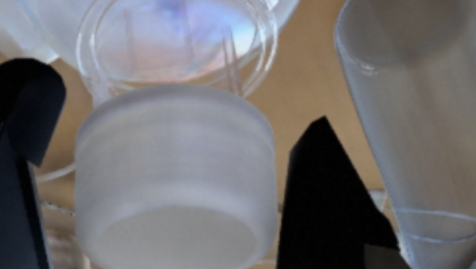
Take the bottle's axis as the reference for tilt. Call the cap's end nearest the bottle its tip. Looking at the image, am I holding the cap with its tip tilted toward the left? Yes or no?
No
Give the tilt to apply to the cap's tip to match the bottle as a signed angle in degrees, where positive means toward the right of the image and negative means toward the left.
-5°
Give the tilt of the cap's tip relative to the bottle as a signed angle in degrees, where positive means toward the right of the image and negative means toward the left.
+5°
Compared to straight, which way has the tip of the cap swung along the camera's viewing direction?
Toward the camera
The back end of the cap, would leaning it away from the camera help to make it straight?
No
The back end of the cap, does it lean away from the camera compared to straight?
Yes
